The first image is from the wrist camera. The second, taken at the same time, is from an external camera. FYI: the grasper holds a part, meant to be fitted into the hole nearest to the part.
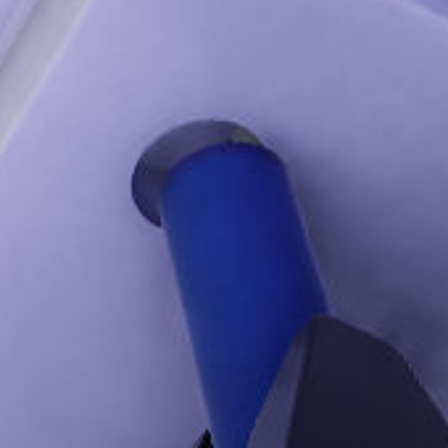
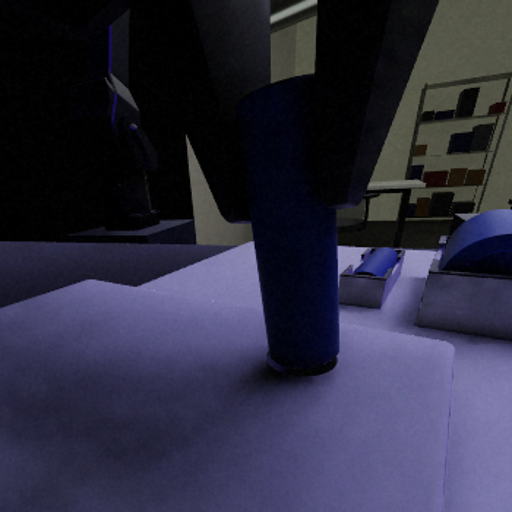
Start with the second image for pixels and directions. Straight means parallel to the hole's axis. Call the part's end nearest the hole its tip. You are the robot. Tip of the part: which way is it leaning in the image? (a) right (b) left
a
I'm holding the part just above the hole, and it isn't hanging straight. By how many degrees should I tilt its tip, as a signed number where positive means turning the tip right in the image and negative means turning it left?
-7.5°
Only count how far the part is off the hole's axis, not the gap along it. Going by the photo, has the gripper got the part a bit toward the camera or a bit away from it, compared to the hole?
A bit toward the camera, 2.0 mm.
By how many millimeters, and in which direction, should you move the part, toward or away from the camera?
2.0 mm away from the camera
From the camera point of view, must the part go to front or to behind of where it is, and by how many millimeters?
To behind, 2.0 mm
